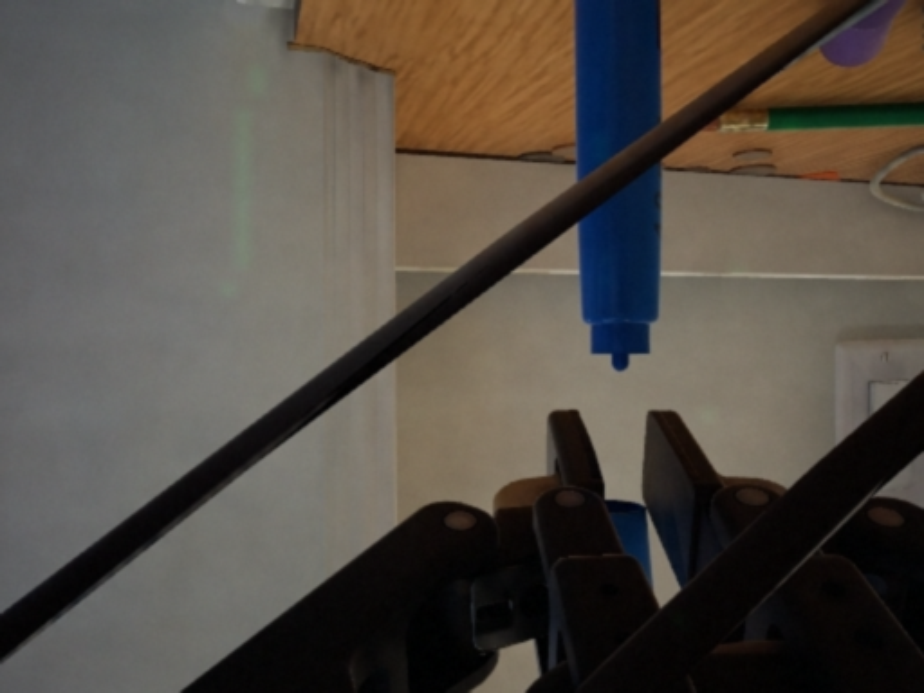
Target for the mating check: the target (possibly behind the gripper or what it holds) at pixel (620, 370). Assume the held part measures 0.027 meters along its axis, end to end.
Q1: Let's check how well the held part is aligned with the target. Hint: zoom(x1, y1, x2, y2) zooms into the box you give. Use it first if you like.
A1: zoom(490, 290, 740, 540)
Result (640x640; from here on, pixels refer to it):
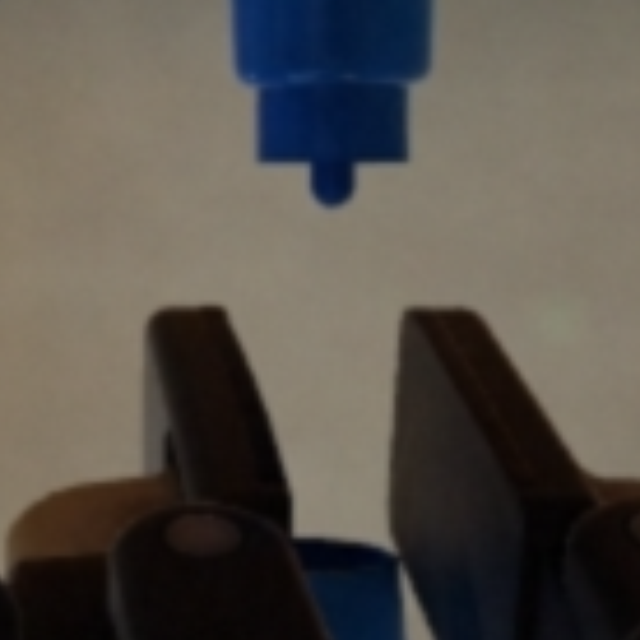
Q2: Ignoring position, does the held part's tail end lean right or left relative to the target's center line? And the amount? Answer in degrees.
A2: 0 degrees
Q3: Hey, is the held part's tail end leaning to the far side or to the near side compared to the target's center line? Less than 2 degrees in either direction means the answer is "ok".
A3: ok
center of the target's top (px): (333, 204)
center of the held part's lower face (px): (312, 553)
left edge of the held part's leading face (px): (225, 550)
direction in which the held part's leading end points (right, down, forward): [-0.01, -1.00, 0.00]
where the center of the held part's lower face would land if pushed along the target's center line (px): (309, 203)
